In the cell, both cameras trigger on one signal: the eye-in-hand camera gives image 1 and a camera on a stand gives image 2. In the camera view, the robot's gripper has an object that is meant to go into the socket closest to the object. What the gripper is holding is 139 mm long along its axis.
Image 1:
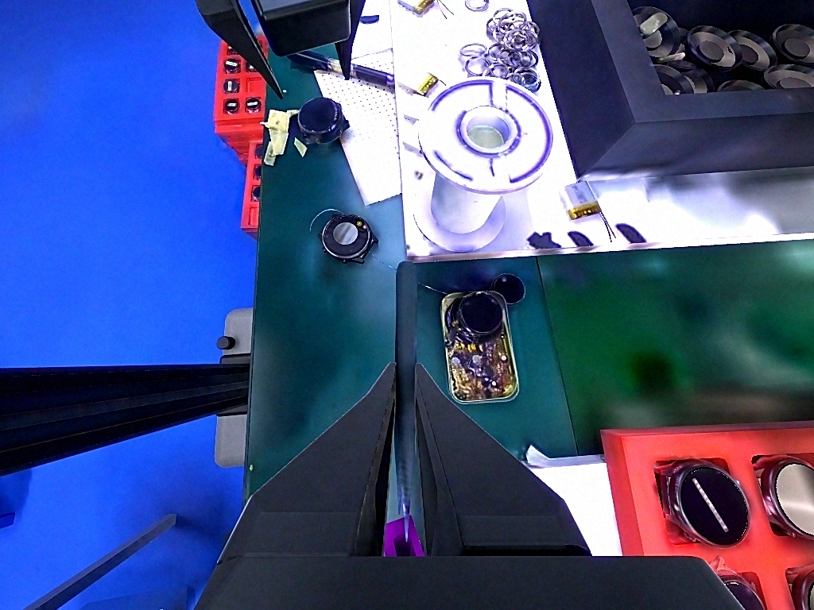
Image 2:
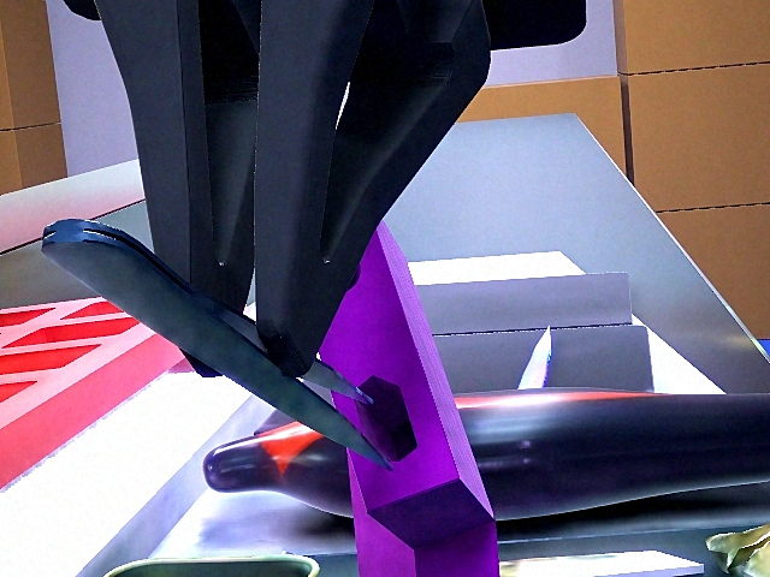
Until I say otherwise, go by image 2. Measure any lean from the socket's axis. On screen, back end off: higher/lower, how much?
Lower, 6°
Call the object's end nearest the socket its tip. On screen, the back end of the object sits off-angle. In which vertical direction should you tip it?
Up
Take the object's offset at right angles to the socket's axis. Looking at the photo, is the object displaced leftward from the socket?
No
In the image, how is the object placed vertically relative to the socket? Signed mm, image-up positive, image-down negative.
-6.0 mm
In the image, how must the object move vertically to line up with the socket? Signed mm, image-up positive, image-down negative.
+6.0 mm
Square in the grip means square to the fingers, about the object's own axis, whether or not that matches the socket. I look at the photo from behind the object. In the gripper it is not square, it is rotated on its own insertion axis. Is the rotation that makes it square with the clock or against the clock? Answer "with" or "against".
with
